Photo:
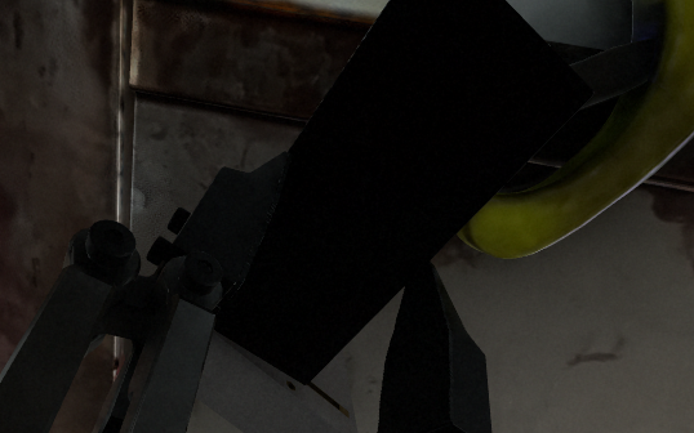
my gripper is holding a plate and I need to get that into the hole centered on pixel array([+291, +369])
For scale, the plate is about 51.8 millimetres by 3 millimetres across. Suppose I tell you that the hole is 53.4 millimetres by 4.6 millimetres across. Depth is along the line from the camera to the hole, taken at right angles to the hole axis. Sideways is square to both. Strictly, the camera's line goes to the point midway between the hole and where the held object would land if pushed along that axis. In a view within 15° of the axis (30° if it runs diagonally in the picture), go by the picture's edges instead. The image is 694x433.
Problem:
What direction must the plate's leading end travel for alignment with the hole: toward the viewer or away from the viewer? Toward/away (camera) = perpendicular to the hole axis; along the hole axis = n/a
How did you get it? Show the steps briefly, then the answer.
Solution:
Leading end at (246, 348), hole at (291, 369)
Gap along the axis ≈ 5.3 mm
Pushed straight in, it lands at (237, 357)
Its miss has a component of 30.1 px toward the viewer
Scale that way ≈ 1.05 px/mm
Offset = 30.1 / 1.05 = 28.7 mm
Final answer: away
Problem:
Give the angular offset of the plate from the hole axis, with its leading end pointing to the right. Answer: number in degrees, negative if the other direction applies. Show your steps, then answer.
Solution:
Leading end at (246, 348)
50 mm back along its center line: (341, 233)
If it were straight, that would be at (350, 237)
The difference has a component of 8.3 px to the left
At about 3.36 px/mm, that's 8.3 / 3.36 = 2.5 mm
Its tail end leans asin(2.5 / 50) = 3° that way, so its leading end points to the right
Final answer: 3
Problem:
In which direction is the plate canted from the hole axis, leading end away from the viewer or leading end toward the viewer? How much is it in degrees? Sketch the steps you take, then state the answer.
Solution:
If it were straight, the plate would be seen about 66° from end-on
It's seen about 60° from end-on
Its tail end leans 66 - 60 = 6° toward the viewer, so its leading end points away from the viewer
Final answer: 6° away
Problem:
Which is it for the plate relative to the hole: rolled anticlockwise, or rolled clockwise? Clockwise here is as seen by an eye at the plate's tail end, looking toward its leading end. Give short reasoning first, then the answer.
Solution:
Across its leading end, its midline runs from (181, 308) to (305, 384)
Matched to the hole, that would run from (183, 305) to (305, 388)
So it's rolled about 6° anticlockwise
Final answer: anticlockwise
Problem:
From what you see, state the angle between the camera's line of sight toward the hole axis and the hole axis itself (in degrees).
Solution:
68
